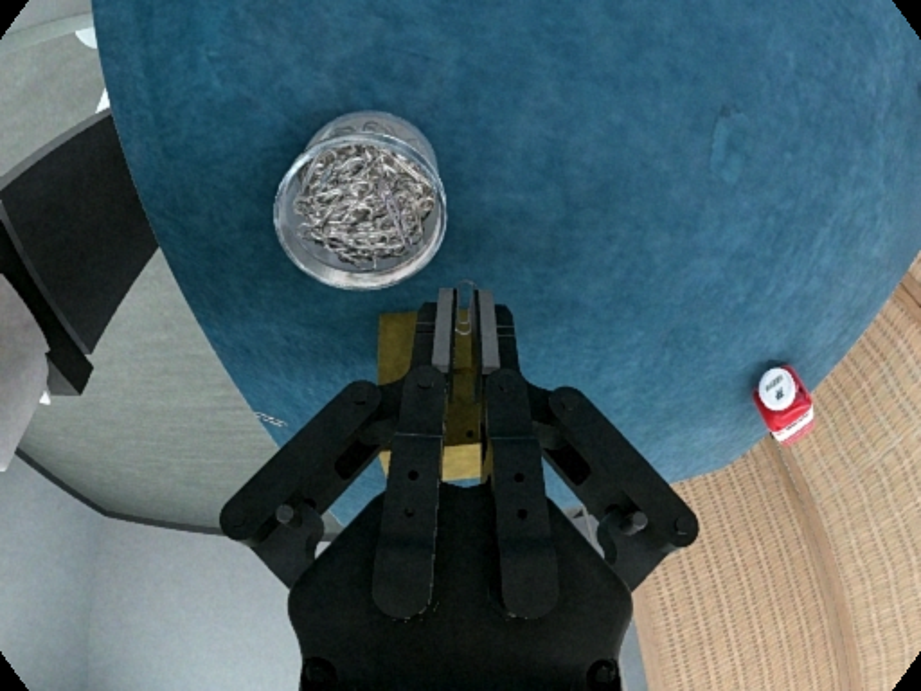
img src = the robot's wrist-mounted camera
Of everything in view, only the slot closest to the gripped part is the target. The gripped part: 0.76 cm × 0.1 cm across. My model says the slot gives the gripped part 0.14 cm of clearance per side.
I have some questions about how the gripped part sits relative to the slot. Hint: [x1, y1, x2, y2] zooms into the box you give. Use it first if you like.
[360, 250, 540, 430]
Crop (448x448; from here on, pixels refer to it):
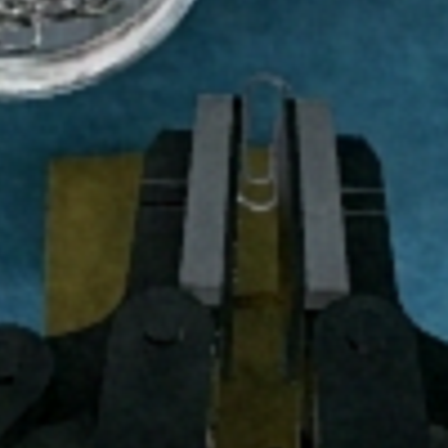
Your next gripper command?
Turn the gripped part 16° anticlockwise, as seen from its tail end. Then guide it straight in.
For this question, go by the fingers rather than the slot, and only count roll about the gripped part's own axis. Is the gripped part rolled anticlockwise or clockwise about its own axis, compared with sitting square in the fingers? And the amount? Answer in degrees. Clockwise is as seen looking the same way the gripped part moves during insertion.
Can't tell exactly from this view: somewhere between 32° clockwise and 1° anticlockwise. I'd look again from closer, or from another side.
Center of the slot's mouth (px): (250, 301)
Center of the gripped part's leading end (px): (255, 208)
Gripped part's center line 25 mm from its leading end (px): (263, 94)
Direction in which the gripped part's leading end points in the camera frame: [-0.04, 0.65, 0.76]
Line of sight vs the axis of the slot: 38°
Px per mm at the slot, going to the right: 5.4
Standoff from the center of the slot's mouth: 24.7 mm
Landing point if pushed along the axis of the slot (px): (249, 300)
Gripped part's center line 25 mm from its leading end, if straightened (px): (263, 91)
